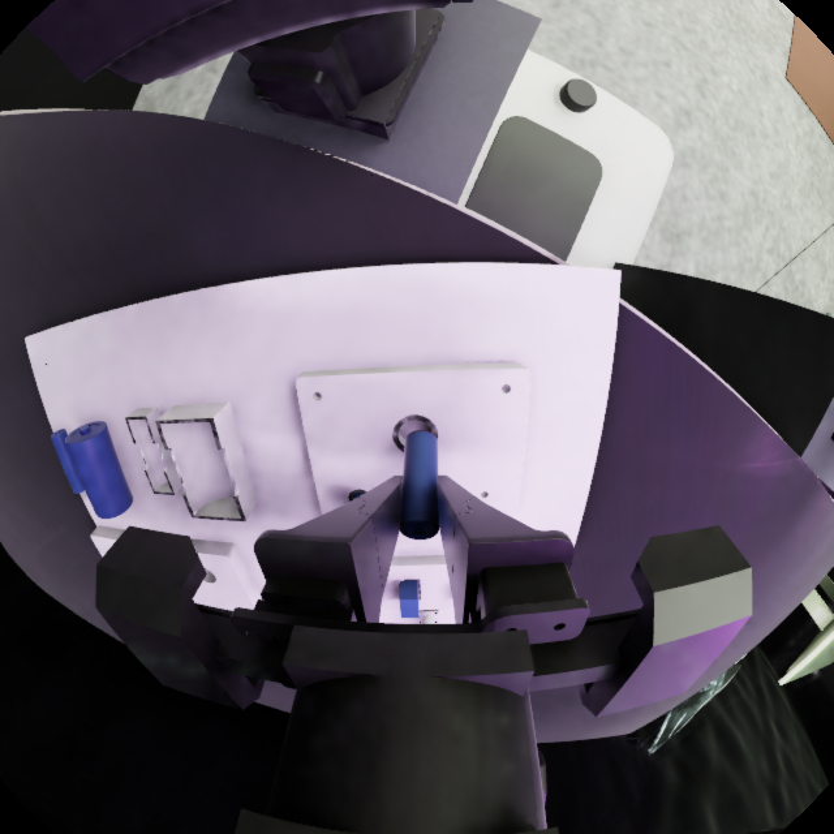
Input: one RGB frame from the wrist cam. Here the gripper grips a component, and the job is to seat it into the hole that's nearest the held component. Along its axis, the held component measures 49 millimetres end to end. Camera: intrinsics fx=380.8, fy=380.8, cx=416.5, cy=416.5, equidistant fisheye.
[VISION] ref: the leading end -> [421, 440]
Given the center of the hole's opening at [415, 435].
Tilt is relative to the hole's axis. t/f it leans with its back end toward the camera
false

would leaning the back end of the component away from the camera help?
no

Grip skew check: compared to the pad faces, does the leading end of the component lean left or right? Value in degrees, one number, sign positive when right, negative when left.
0

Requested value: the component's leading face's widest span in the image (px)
33 px

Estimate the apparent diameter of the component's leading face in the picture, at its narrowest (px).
22 px

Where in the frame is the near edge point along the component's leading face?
[421, 429]

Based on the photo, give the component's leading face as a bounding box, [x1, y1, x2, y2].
[405, 429, 437, 451]

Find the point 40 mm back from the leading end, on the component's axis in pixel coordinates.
[419, 512]

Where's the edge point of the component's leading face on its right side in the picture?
[437, 440]

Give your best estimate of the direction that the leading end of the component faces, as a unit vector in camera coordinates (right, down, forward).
[0.03, -0.69, 0.72]

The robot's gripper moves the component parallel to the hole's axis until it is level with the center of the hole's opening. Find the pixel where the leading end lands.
[421, 434]

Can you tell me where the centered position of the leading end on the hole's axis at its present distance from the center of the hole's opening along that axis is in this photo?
[415, 441]
